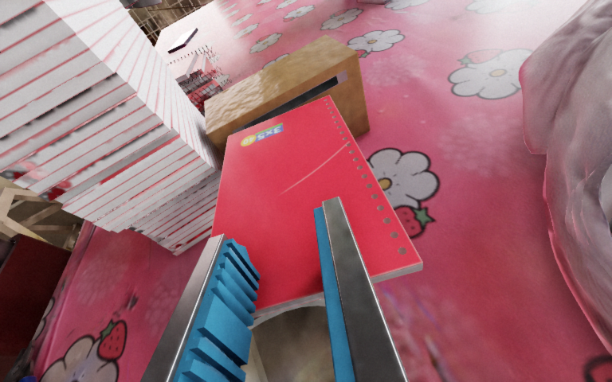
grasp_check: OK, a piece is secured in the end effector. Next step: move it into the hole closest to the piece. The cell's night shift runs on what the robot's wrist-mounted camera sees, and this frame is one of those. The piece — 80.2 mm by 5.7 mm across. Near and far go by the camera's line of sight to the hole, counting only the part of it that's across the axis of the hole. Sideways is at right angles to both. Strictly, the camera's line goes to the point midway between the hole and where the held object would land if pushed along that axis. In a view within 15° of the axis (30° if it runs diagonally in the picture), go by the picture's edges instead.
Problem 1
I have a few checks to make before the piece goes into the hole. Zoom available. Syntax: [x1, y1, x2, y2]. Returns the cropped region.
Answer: [160, 10, 500, 350]
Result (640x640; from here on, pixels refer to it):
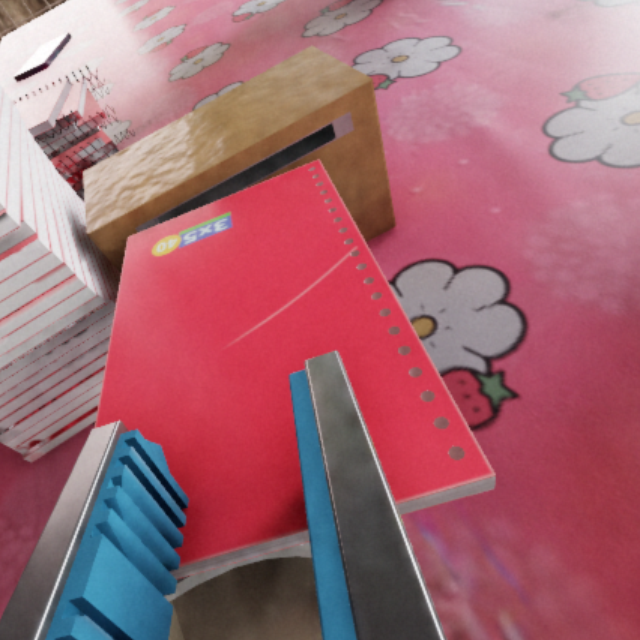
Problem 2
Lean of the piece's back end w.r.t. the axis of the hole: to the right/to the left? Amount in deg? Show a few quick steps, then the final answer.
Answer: Leading end at [223, 205]
50 mm back along its center line: [234, 282]
If it were straight, that would be at [262, 279]
The difference has a component of 25.7 px to the left
At about 3.22 px/mm, that's 25.7 / 3.22 = 8.0 mm
Its back end leans asin(8.0 / 50) = 9° that way, so its leading end points to the right
Final answer: Left, 9°
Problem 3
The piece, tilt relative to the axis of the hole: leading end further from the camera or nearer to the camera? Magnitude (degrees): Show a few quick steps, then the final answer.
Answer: Leading end at [223, 205]
50 mm back along its center line: [234, 282]
If it were straight, that would be at [262, 279]
The difference has a component of 10.3 px nearer to the camera
At about 2.53 px/mm, that's 10.3 / 2.53 = 4.1 mm
Its back end leans asin(4.1 / 50) = 5° that way, so its leading end points further from the camera
Final answer: Further, 5°
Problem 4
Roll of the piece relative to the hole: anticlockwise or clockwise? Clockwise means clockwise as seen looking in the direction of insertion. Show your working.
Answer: Across its leading end, its midline runs from [131, 242] to [321, 165]
Matched to the hole, that would run from [133, 244] to [320, 163]
So it's rolled about 2° clockwise
Final answer: Clockwise
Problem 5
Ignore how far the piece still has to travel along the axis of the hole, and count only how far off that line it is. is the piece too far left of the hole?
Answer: yes
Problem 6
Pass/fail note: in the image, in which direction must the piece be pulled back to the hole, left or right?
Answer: Right
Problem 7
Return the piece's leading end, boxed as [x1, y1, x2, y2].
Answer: [127, 158, 323, 248]
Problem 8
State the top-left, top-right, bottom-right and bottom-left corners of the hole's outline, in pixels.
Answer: [153, 219], [332, 122], [335, 138], [162, 232]
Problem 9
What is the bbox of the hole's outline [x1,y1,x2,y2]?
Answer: [153, 122, 335, 232]
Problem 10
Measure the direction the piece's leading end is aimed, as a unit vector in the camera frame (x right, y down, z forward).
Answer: [-0.15, -0.70, 0.70]
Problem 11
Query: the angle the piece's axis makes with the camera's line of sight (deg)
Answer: 27°
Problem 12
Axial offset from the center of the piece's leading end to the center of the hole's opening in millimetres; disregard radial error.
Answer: 10.6 mm
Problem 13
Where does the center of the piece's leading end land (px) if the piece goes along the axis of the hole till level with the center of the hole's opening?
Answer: [217, 193]
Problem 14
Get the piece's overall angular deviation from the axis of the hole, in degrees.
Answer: 10°
